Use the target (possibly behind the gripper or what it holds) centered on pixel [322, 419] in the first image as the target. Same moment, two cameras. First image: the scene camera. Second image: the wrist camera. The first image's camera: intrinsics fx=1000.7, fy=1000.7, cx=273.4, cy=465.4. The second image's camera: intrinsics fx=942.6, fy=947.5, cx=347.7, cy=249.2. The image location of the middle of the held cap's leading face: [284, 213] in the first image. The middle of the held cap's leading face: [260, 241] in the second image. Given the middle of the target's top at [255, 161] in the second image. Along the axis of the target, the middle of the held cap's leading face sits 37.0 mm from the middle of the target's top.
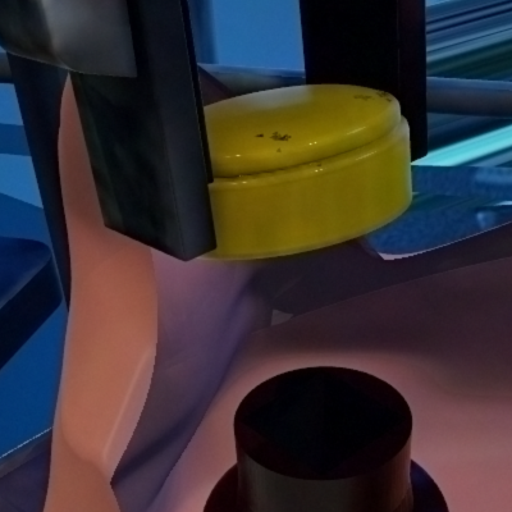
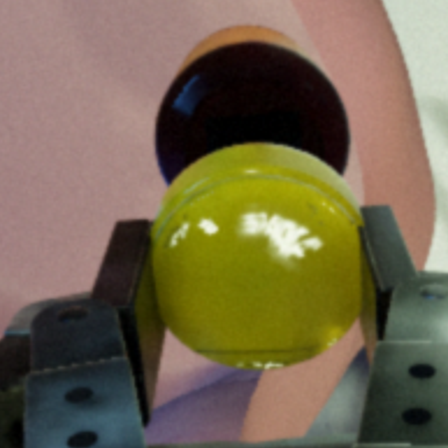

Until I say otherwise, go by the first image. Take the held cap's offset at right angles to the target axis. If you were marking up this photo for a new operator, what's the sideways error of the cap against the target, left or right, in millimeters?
Left, 5 mm
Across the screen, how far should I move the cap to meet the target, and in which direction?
5 mm to the right
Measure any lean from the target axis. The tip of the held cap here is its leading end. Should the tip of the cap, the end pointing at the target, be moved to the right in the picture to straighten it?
No
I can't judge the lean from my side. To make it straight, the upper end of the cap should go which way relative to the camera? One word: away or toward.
toward
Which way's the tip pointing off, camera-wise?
Toward the camera.
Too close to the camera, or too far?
Too far.
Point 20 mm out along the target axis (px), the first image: [320, 325]
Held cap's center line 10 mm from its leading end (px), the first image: [274, 149]
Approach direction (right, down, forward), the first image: [0.05, 0.74, 0.67]
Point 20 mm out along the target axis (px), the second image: [257, 180]
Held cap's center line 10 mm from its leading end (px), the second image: [260, 268]
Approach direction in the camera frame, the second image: [-0.11, -0.28, 0.95]
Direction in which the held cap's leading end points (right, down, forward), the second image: [-0.08, -0.49, 0.87]
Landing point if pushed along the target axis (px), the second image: [256, 197]
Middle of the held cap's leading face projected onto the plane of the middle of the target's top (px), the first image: [293, 398]
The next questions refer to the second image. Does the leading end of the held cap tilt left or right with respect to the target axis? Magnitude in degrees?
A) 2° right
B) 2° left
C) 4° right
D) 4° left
A
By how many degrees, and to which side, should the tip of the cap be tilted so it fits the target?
2° to the left
